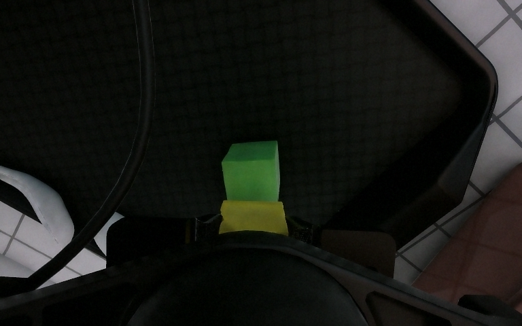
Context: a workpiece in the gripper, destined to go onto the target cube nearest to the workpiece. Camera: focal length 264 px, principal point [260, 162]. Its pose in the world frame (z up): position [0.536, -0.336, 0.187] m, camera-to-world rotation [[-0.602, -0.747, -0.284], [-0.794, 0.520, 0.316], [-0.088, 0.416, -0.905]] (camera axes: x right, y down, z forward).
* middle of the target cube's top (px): [250, 184]
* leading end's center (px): [252, 225]
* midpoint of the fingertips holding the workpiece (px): [252, 234]
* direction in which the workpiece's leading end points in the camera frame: [-0.02, -0.28, 0.96]
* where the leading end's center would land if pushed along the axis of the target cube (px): [256, 205]

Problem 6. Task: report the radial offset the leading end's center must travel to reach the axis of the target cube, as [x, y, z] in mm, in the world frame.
[15.0, -6.7, 0.0]

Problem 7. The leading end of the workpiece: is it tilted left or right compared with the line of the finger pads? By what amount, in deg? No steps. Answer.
left, 0.5°

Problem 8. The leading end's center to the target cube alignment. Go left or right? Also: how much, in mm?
left, 6.8 mm

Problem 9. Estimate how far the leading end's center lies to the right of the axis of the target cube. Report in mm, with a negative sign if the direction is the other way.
6.8

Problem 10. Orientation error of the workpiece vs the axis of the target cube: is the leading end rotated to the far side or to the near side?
far side

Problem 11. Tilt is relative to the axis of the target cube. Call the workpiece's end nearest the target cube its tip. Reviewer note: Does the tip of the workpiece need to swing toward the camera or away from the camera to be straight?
The tip needs to swing 9.6° toward the camera.

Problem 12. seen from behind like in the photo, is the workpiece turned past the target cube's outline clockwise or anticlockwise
clockwise

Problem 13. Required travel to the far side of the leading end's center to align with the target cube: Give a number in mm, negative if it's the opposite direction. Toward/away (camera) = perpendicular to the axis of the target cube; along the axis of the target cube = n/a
-15.0

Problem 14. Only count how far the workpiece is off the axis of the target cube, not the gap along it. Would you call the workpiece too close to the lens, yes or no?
No

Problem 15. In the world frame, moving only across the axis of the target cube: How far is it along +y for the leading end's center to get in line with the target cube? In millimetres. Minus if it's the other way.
-6.7

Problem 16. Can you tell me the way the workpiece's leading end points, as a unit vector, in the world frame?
[-0.05, 0.18, -0.98]

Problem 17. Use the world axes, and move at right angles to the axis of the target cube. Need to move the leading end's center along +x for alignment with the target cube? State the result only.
yes

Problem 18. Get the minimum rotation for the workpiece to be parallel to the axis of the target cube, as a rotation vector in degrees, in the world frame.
[-10, -3, 0]
